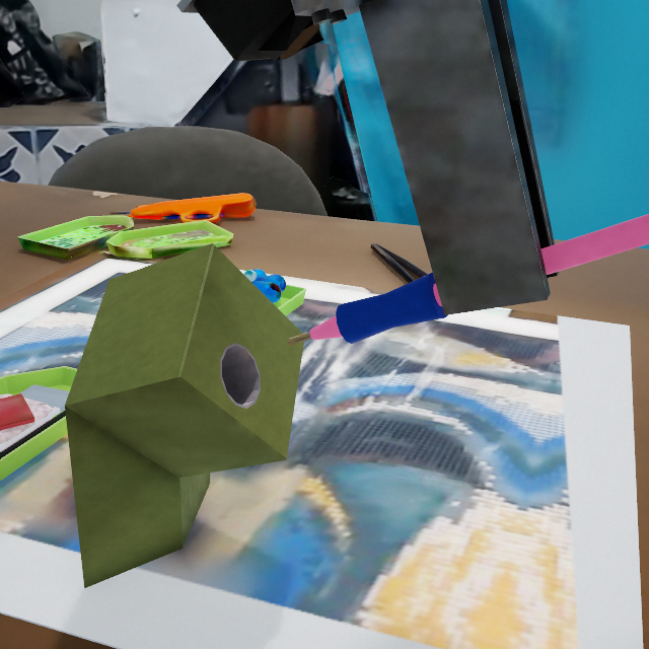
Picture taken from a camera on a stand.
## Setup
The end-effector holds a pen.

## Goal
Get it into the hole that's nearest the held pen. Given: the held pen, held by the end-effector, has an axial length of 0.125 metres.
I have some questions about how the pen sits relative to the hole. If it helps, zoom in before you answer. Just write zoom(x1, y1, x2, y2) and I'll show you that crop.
zoom(160, 180, 470, 490)
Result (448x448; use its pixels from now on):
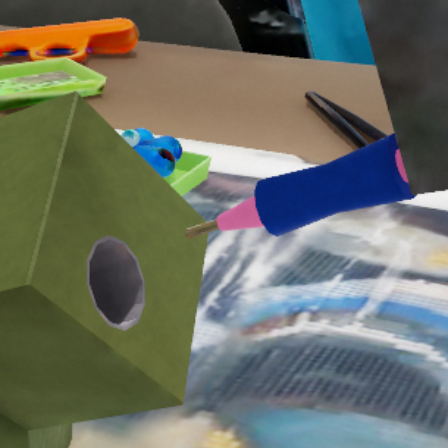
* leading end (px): [187, 233]
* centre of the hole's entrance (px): [116, 282]
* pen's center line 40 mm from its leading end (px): [372, 175]
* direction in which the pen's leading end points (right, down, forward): [-0.83, 0.27, 0.49]
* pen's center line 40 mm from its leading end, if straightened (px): [376, 185]
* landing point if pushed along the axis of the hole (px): [131, 248]

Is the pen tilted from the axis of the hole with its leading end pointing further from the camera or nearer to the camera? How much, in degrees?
further, 1°

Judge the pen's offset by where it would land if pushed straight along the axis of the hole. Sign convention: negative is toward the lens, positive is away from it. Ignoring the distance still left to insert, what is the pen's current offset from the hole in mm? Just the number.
8

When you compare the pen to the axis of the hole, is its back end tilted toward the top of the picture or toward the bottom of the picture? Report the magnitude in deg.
up, 3°

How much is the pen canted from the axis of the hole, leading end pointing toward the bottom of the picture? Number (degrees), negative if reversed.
3

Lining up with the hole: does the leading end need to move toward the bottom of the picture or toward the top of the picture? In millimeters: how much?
down, 6 mm

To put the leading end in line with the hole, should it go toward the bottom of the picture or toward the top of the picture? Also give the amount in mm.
down, 6 mm
